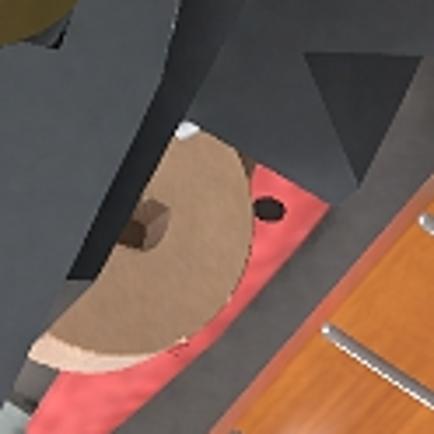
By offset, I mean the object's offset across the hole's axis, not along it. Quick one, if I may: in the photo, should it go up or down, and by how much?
Down, 3.5 mm
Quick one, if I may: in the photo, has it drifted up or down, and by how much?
Up, 3.5 mm
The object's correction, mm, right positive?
0.8 mm
